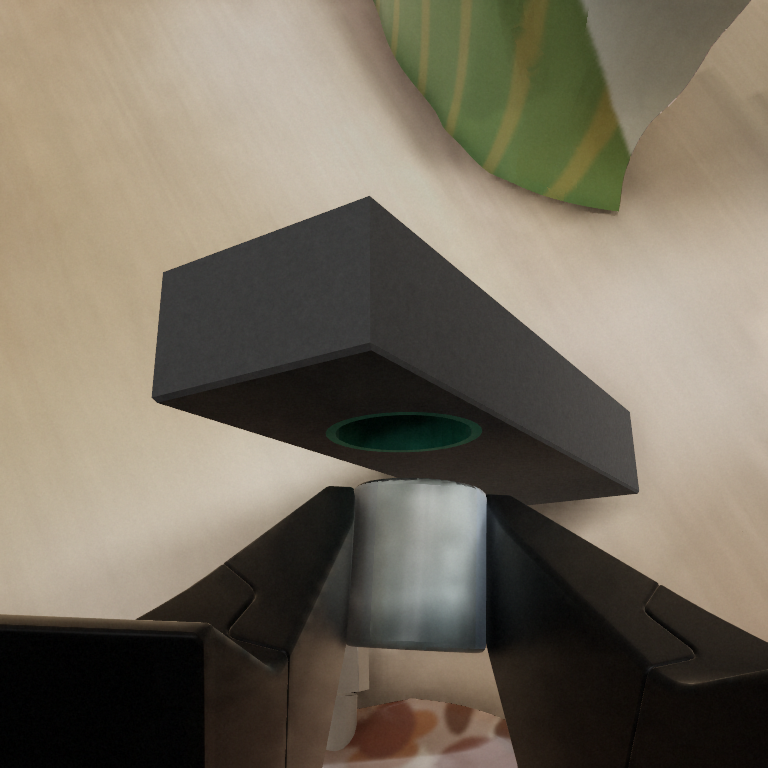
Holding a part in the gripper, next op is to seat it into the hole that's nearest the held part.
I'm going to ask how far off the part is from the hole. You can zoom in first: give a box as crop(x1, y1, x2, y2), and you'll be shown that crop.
crop(280, 380, 660, 760)
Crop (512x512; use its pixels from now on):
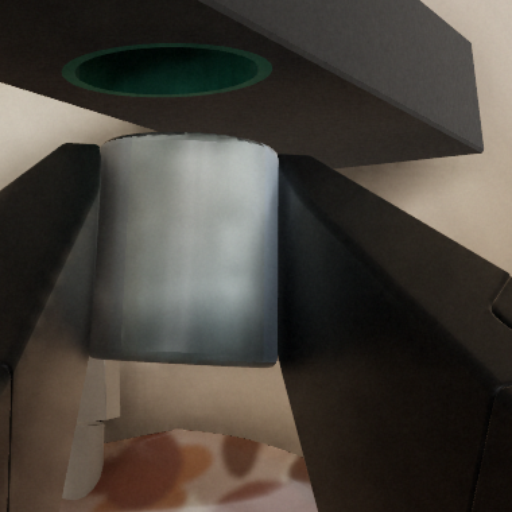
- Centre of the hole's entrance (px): (166, 72)
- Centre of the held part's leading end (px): (188, 148)
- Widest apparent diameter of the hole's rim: 184 px
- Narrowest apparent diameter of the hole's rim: 47 px
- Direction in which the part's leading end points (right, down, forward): [0.05, -0.95, 0.32]
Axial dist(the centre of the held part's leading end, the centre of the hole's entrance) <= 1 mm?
No
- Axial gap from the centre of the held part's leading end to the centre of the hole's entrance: 8 mm
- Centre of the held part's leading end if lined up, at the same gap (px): (168, 148)
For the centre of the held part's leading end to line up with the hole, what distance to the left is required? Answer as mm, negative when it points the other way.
2
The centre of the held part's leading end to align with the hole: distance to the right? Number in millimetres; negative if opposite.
-2
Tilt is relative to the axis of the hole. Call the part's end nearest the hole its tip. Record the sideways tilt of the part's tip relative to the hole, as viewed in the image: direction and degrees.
Right, 3°
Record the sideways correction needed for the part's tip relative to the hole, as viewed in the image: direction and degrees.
Left, 3°
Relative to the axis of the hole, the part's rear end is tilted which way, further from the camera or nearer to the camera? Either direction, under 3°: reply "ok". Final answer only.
ok
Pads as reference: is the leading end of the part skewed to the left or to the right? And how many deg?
Right, 1°
